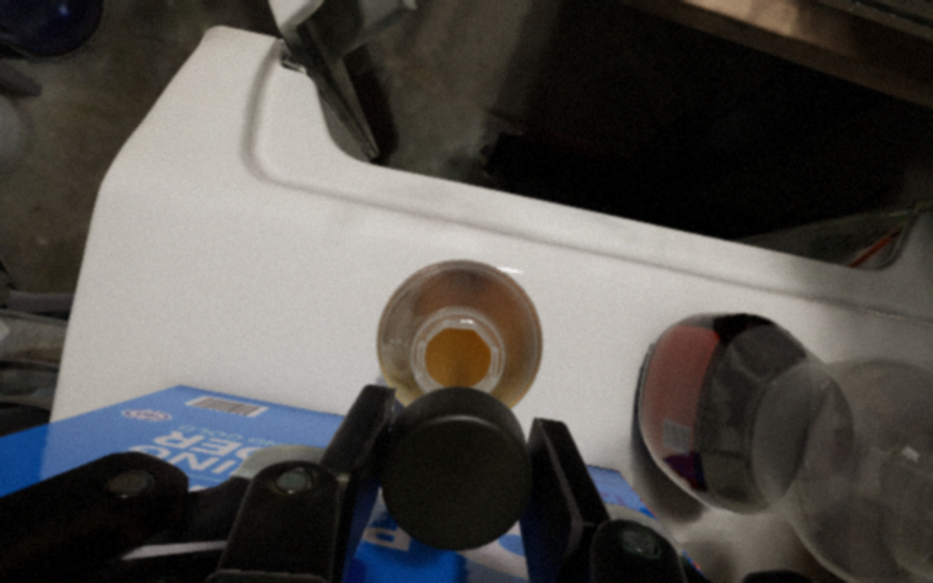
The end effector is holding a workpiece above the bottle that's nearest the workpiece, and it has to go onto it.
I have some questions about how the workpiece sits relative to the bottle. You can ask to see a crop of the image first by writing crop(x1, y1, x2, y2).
crop(280, 203, 660, 583)
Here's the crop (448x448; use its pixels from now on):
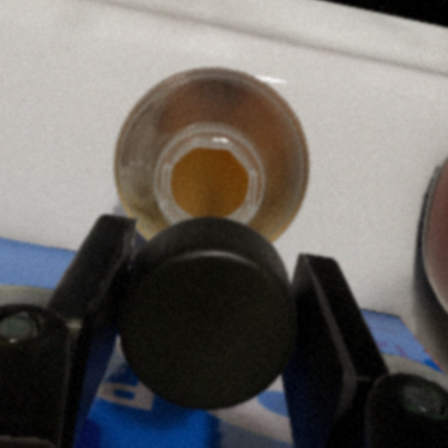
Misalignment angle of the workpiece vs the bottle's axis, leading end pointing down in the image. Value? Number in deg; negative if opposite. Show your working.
Leading end at (208, 294)
10 mm back along its center line: (207, 323)
If it were straight, that would be at (206, 312)
The difference has a component of 10.8 px down in the image
At about 6.07 px/mm, that's 10.8 / 6.07 = 1.8 mm
Its back end leans asin(1.8 / 10) = 10° that way, so its leading end points up in the image
=> -10
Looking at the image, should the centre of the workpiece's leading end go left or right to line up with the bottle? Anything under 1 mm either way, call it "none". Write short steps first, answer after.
Leading end at (208, 294), bottle at (208, 190)
Gap along the axis ≈ 35.9 mm
Pushed straight on, it lands at (211, 250)
Its miss has a component of 2.7 px right
Scale that way ≈ 4.18 px/mm
Offset = 2.7 / 4.18 = 0.6 mm
=> none
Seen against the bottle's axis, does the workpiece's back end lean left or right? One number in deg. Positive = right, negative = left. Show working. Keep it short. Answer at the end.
Leading end at (208, 294)
10 mm back along its center line: (207, 323)
If it were straight, that would be at (206, 312)
The difference has a component of 1.1 px right
At about 6.05 px/mm, that's 1.1 / 6.05 = 0.2 mm
Its back end leans asin(0.2 / 10) = 1° that way, so its leading end points left
=> 1
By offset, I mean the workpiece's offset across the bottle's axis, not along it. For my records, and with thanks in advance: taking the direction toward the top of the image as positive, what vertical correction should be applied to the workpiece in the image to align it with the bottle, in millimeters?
+14.2 mm
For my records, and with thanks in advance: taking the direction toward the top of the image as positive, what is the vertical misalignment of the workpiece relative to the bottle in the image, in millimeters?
-14.2 mm
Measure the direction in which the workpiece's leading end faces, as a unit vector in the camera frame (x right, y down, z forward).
[-0.01, -0.17, 0.99]
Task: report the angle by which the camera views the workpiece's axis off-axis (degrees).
27°
